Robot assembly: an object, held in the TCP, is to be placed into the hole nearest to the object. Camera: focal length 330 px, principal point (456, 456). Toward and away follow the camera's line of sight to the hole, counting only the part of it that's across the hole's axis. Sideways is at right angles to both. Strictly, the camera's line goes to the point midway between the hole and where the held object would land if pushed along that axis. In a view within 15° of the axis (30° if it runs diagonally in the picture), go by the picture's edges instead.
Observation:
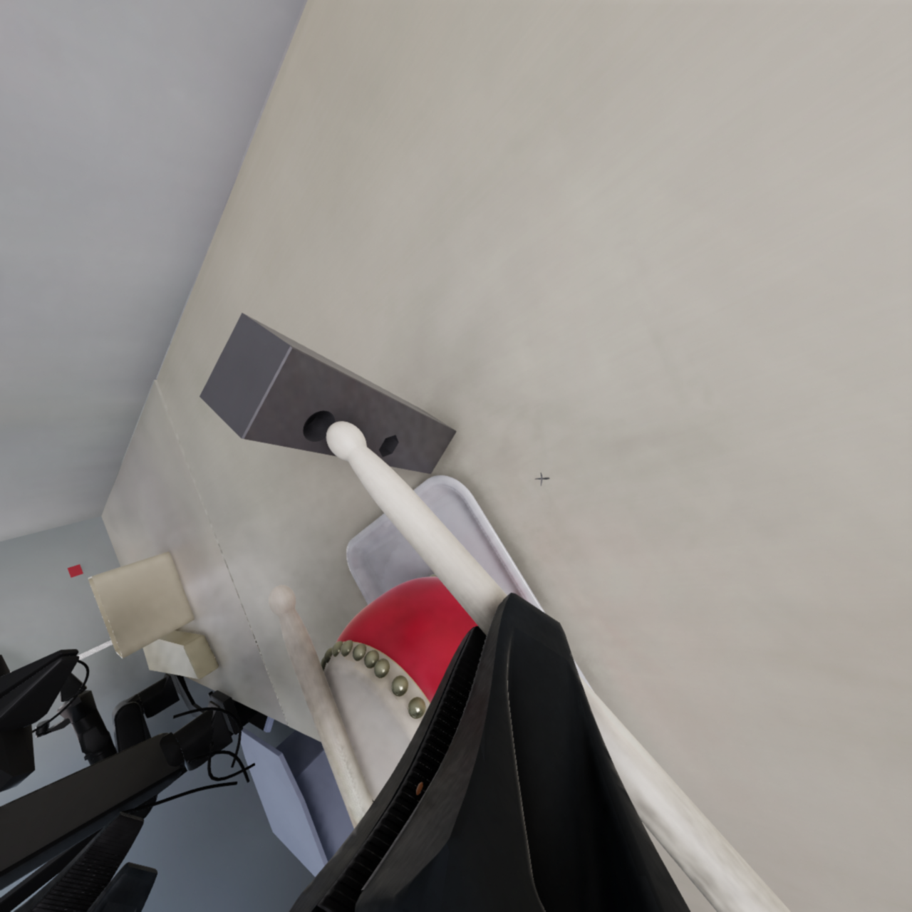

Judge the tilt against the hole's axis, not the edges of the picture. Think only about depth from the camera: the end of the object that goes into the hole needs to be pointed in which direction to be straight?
Away from the camera
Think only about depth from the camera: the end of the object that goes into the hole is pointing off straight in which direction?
Toward the camera
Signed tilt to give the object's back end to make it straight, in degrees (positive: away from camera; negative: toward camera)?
-9°
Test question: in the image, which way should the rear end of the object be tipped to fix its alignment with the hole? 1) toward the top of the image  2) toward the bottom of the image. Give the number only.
1
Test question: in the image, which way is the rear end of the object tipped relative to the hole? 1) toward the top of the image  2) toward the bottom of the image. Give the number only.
2
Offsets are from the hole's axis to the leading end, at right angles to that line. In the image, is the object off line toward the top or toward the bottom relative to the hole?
Toward the top
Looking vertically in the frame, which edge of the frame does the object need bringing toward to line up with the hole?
The bottom edge
